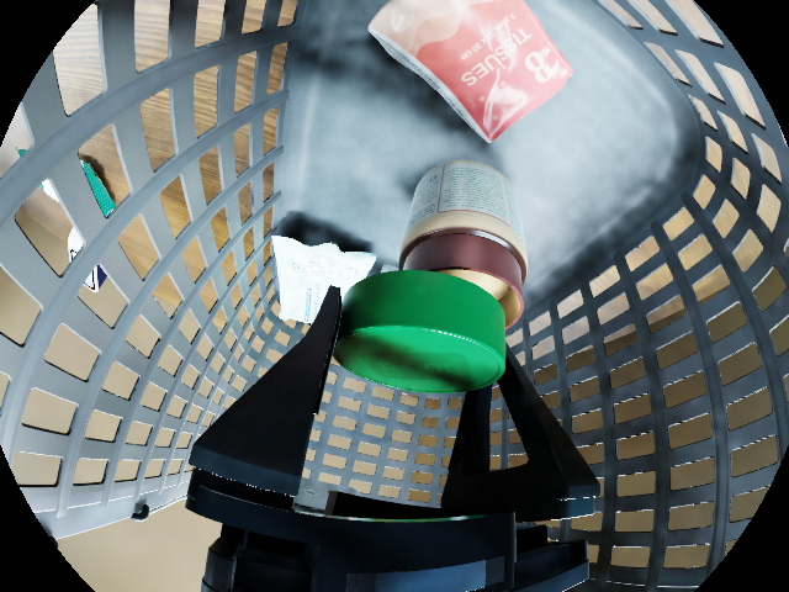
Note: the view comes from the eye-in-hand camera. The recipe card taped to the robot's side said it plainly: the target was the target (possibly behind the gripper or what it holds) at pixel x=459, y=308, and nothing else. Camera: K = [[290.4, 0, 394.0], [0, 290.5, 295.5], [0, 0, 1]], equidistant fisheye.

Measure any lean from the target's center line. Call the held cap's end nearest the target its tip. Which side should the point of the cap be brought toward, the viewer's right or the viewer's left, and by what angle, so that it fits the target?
The viewer's right, 1.9°

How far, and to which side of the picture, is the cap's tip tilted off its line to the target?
1.9° to the left

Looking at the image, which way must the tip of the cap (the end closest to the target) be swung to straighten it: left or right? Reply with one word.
right

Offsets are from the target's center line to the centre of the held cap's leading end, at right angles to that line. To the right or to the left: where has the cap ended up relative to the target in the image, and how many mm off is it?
To the left, 15.6 mm

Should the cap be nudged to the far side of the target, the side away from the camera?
Yes

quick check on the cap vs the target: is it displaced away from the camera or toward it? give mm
toward the camera, 9.5 mm

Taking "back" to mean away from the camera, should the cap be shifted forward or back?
back
